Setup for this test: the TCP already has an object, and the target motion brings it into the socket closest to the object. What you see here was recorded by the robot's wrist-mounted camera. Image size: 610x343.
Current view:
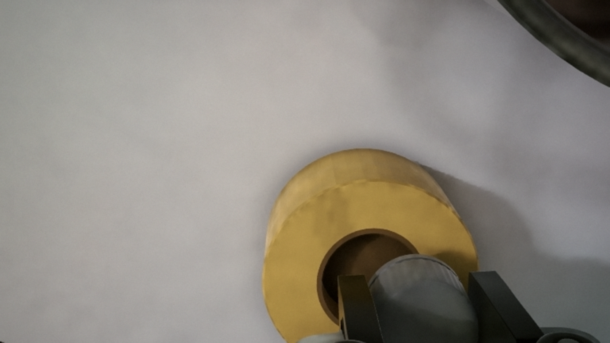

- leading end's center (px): [413, 306]
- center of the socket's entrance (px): [371, 283]
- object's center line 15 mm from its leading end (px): [423, 333]
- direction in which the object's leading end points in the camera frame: [0.00, -0.24, 0.97]
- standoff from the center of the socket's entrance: 15.2 mm
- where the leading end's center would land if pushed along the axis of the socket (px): [404, 280]
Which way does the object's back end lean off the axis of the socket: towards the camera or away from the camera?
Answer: towards
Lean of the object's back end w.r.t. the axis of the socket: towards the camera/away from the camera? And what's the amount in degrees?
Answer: towards, 4°
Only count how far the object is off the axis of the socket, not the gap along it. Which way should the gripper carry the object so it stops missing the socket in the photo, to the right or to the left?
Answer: It should carry it to the left.
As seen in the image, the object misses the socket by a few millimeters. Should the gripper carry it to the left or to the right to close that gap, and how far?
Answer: To the left, 9.2 mm
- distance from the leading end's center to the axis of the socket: 9.4 mm
